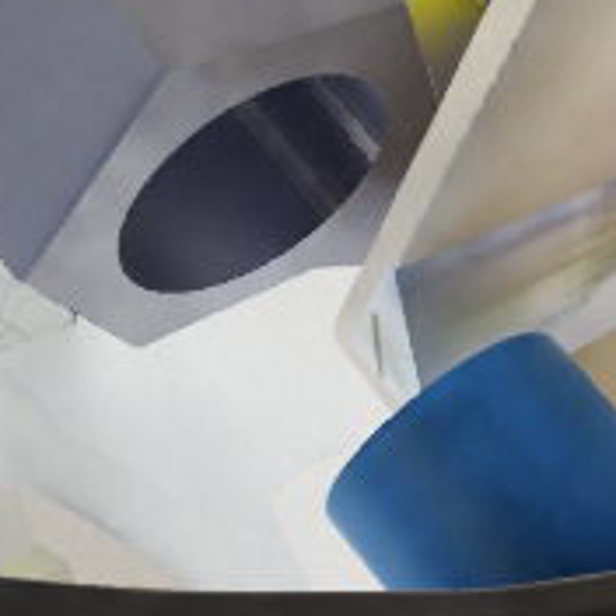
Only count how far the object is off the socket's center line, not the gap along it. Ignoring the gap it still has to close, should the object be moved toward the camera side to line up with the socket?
No
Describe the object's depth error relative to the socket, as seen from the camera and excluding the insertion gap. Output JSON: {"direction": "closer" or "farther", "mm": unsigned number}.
{"direction": "closer", "mm": 2}
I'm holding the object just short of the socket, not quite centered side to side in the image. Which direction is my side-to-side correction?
Rightward.
